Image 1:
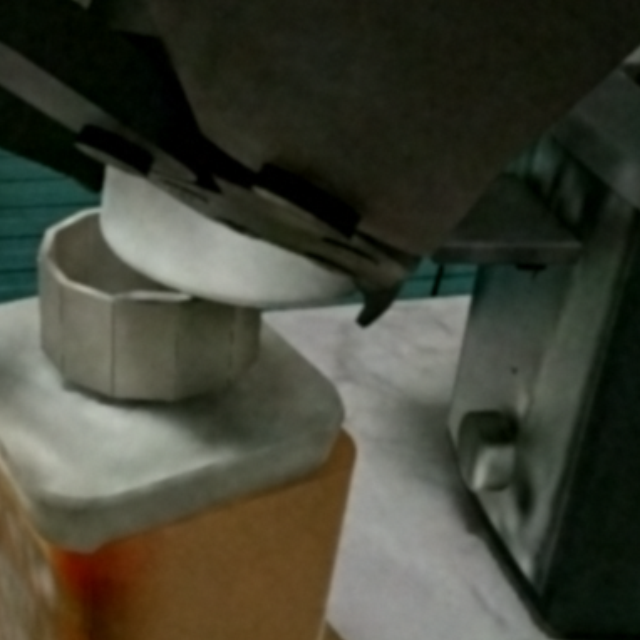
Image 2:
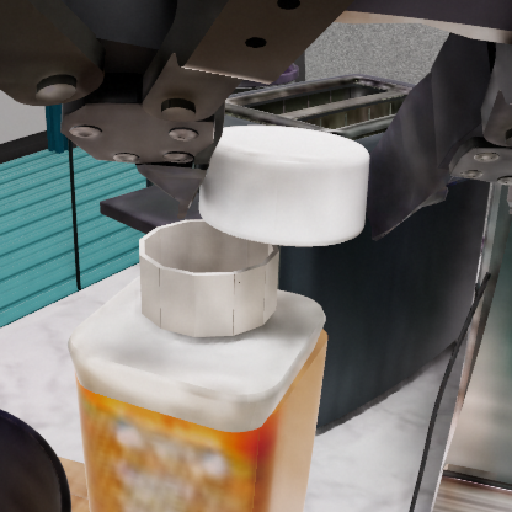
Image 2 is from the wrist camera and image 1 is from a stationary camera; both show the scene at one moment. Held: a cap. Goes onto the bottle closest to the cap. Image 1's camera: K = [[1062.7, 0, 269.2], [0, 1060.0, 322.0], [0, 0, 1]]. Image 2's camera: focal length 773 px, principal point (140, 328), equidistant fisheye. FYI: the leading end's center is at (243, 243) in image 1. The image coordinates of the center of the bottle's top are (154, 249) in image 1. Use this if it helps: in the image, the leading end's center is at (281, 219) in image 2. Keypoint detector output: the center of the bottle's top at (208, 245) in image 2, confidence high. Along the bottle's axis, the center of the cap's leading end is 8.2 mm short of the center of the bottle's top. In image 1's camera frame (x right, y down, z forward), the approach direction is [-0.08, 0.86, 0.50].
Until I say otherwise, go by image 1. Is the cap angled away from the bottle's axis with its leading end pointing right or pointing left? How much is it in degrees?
Left, 5°
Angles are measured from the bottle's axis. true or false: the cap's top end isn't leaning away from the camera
false
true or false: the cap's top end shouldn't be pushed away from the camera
true
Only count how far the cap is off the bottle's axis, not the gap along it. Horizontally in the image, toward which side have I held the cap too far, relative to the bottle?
The right.
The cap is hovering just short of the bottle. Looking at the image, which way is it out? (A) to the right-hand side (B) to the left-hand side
A
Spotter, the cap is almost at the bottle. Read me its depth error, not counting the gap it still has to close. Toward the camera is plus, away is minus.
+12.8 mm
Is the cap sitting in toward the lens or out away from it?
in
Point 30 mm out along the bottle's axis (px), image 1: (158, 67)
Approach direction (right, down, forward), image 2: [0.03, 0.87, 0.50]
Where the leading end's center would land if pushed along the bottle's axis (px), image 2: (280, 249)
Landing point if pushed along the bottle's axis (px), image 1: (239, 291)
